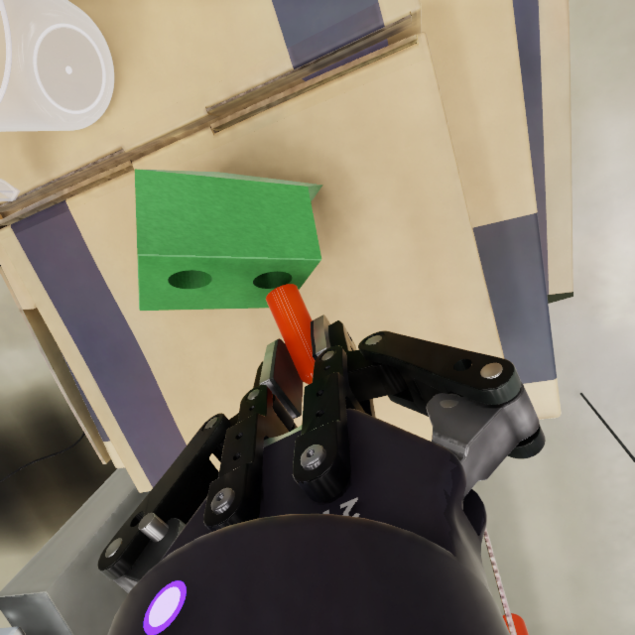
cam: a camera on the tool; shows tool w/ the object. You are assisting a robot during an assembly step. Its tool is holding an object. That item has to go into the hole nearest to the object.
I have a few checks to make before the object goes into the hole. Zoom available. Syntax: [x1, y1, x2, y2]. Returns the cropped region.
[200, 230, 370, 400]
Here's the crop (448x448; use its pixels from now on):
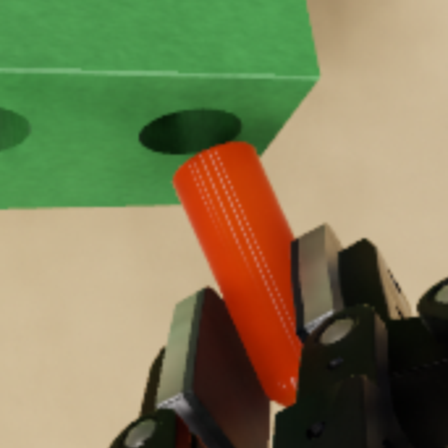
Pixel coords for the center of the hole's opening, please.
(191, 132)
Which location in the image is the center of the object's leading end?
(213, 165)
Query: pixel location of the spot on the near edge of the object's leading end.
(210, 146)
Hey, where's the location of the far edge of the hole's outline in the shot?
(194, 153)
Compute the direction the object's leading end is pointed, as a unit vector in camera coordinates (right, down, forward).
[-0.40, -0.86, 0.31]
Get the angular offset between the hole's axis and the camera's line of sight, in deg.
65 degrees
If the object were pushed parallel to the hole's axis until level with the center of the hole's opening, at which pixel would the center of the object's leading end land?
(208, 135)
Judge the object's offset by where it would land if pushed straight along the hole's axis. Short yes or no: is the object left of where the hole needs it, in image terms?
No
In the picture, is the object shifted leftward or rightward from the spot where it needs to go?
It's shifted rightward.
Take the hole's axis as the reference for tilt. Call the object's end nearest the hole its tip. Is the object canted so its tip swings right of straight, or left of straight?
Left
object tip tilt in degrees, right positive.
-14
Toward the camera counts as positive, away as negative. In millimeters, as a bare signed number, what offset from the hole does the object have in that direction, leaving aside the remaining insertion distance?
-2.3
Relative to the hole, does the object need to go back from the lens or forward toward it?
Forward toward the lens, 2.3 mm.
